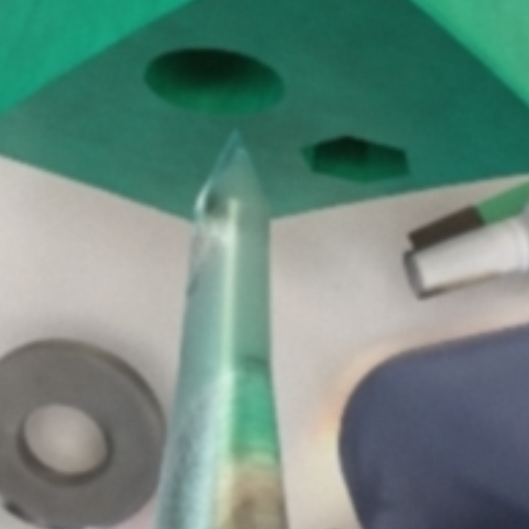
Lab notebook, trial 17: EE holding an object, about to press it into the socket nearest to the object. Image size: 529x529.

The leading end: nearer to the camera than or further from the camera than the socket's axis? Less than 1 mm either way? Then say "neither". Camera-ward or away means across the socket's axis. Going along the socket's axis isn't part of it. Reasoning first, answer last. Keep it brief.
Leading end at [236, 128], socket at [214, 83]
Gap along the axis ≈ 2.5 mm
Pushed straight in, it lands at [239, 108]
Its miss has a component of 21.7 px further from the camera
Scale that way ≈ 4.15 px/mm
Offset = 21.7 / 4.15 = 5.2 mm
Answer: Further
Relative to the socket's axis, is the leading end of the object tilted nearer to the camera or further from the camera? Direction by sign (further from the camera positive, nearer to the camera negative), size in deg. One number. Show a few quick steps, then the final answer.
If it were straight, the object would be seen about 65° from end-on
It's seen about 71° from end-on
Its rear end leans 71 - 65 = 6° further from the camera, so its leading end points nearer to the camera
Answer: -6
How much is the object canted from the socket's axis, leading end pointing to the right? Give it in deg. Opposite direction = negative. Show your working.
Leading end at [236, 128]
30 mm back along its center line: [224, 399]
If it were straight, that would be at [201, 396]
The difference has a component of 23.8 px to the right
At about 9.58 px/mm, that's 23.8 / 9.58 = 2.5 mm
Its rear end leans asin(2.5 / 30) = 5° that way, so its leading end points to the left
Answer: -5
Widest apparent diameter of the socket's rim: 141 px
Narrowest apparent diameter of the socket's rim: 65 px
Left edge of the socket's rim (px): [143, 76]
